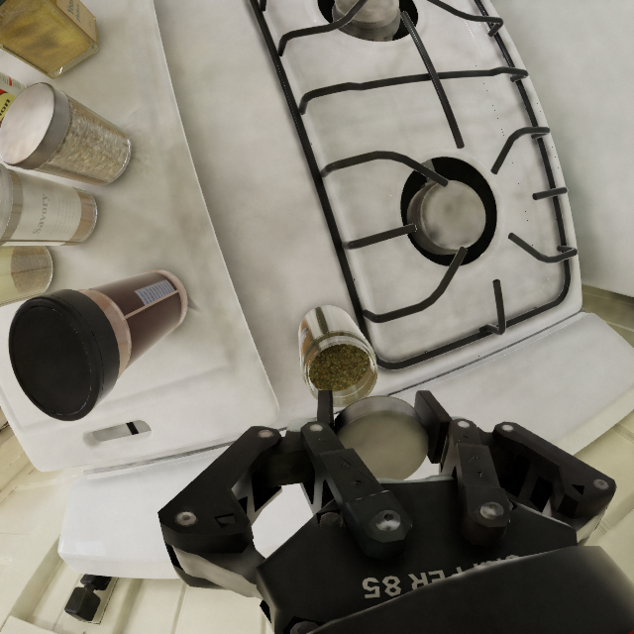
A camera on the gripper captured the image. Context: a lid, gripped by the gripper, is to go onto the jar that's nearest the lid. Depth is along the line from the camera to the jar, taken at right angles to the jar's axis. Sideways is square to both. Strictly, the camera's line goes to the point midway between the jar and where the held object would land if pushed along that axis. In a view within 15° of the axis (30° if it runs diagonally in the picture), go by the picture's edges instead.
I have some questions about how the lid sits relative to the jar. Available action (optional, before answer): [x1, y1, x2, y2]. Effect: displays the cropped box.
[260, 310, 460, 510]
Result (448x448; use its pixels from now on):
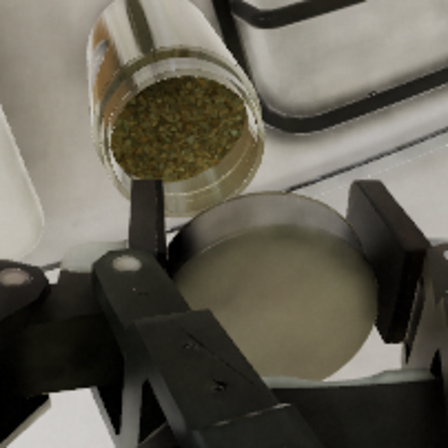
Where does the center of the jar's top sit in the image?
(184, 147)
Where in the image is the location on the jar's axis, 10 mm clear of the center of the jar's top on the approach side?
(190, 164)
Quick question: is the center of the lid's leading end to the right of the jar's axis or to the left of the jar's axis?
Right
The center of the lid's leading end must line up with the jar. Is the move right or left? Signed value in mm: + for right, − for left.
-6
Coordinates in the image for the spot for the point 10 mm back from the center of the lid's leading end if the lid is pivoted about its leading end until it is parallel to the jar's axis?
(273, 308)
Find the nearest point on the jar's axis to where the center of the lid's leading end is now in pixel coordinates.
(207, 214)
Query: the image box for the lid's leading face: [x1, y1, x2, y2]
[155, 189, 364, 361]
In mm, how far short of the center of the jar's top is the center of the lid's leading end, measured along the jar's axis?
34 mm
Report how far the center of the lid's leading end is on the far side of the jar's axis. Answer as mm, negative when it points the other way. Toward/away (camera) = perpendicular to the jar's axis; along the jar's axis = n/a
21
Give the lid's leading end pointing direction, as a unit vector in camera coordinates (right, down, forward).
[0.03, -0.24, 0.97]
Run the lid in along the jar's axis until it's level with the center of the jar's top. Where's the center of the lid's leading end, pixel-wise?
(232, 208)
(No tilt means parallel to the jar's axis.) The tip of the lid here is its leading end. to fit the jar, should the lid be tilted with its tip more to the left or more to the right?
left
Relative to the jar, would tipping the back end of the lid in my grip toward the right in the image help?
Yes
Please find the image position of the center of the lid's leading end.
(262, 282)
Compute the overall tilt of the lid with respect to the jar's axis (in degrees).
6 degrees
